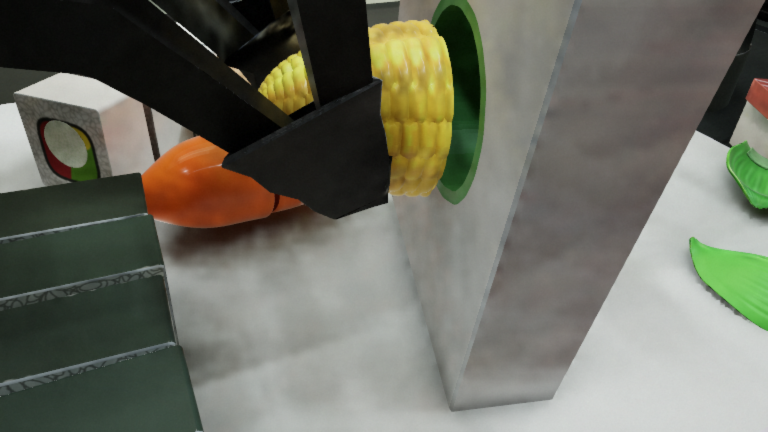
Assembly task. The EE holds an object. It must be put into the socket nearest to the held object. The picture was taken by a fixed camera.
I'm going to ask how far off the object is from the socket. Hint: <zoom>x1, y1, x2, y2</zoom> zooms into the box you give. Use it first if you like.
<zoom>240, 0, 590, 350</zoom>
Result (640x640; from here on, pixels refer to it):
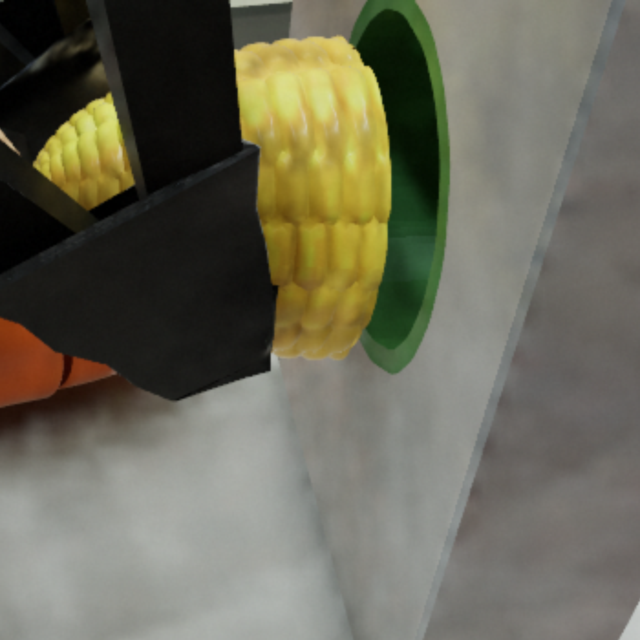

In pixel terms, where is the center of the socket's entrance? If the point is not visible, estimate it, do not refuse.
(381, 180)

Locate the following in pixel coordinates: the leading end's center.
(332, 198)

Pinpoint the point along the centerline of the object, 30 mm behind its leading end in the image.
(95, 200)

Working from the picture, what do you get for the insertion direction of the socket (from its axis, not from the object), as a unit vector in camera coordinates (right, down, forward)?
[0.98, -0.06, 0.18]

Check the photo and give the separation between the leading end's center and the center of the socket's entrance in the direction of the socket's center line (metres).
0.0054 m

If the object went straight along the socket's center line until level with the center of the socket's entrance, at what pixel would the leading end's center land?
(373, 197)

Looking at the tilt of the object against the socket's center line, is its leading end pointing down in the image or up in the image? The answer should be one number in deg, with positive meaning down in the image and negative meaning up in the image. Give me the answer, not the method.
1

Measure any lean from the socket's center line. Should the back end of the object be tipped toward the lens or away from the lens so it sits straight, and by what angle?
Away from the lens, 5°

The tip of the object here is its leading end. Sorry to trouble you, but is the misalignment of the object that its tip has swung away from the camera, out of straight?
Yes

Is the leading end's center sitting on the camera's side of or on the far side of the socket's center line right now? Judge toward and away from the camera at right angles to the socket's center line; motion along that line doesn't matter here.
Far side

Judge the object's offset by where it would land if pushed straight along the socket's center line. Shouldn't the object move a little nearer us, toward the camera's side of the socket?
Yes
